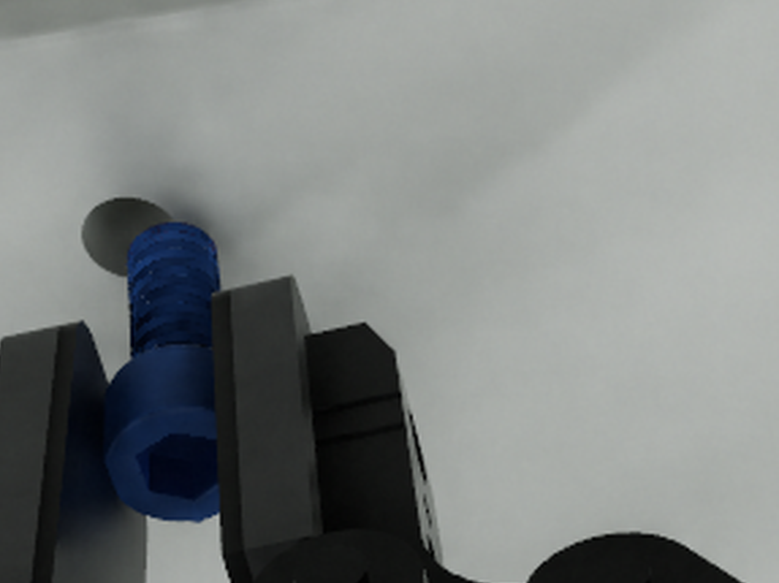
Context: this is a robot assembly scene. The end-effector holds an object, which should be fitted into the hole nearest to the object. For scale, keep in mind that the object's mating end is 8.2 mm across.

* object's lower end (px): (171, 254)
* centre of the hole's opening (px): (131, 238)
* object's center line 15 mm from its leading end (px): (178, 361)
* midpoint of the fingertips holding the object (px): (177, 445)
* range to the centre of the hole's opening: 24.2 cm
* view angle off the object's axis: 38°
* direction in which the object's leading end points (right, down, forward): [-0.01, -0.61, 0.80]
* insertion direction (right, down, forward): [0.16, -0.60, 0.79]
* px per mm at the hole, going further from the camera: 8.8
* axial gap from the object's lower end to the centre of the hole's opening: 2.1 mm
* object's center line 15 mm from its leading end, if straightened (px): (149, 359)
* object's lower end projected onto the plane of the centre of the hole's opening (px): (174, 240)

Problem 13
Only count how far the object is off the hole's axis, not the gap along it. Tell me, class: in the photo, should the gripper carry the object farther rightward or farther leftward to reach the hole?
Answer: It should carry it farther leftward.

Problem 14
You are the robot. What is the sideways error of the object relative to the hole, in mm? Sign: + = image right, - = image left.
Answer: +3.9 mm

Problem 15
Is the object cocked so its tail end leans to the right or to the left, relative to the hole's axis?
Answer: right
